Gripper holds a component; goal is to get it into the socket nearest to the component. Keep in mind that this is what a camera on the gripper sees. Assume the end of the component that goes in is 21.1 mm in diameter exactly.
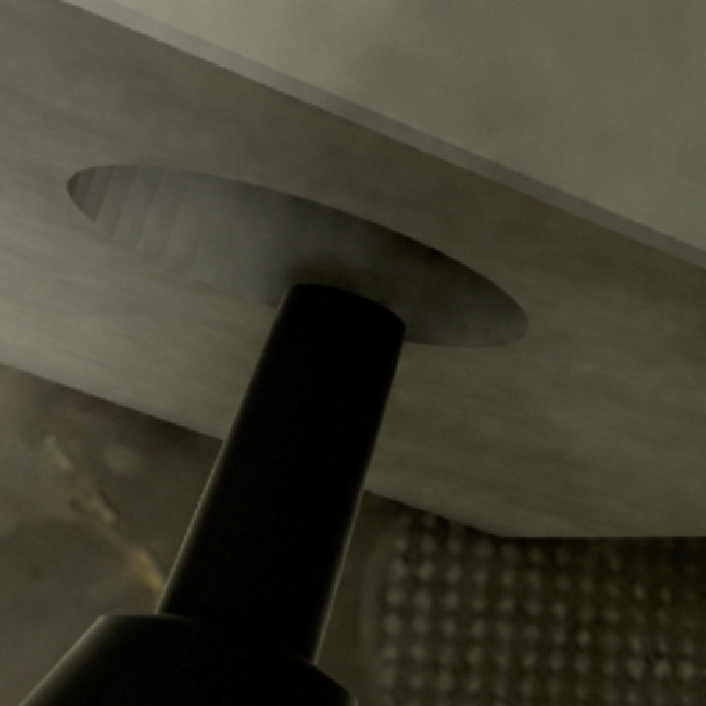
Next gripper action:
Swing the component's rear end 6 degrees further from the camera, pivoting on its leading end. Shift the component 3 mm to the left. Then guide it straight in.
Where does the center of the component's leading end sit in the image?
[345, 312]
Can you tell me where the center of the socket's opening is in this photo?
[298, 263]
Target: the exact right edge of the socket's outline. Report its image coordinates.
[526, 335]
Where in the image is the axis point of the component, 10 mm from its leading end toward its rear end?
[289, 480]
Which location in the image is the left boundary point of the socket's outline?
[67, 190]
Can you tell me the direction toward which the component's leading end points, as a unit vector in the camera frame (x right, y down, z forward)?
[0.28, -0.88, 0.39]
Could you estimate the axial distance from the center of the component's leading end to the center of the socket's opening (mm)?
2
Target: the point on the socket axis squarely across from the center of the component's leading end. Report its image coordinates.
[289, 293]
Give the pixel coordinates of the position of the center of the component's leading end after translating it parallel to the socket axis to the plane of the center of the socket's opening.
[354, 283]
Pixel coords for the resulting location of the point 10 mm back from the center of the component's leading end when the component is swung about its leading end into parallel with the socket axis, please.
[291, 484]
